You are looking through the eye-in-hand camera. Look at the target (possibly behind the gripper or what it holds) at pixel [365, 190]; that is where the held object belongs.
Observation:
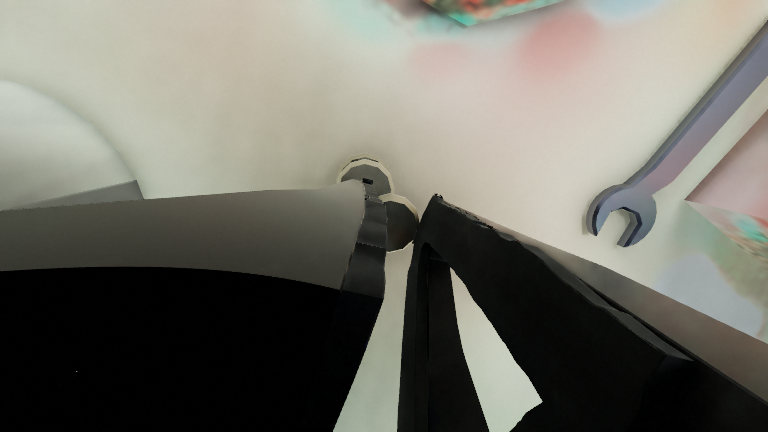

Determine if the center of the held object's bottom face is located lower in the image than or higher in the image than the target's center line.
Lower
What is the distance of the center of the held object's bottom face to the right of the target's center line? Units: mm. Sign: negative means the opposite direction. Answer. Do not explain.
6
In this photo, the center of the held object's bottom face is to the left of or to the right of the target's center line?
Right
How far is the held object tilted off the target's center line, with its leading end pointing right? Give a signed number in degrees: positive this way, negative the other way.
0
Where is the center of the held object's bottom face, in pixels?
(388, 221)
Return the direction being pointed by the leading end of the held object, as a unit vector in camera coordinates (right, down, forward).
[-0.04, -0.33, 0.94]
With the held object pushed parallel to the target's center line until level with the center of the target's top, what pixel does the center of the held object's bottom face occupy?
(388, 218)
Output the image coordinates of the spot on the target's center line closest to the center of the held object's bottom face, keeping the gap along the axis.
(364, 191)
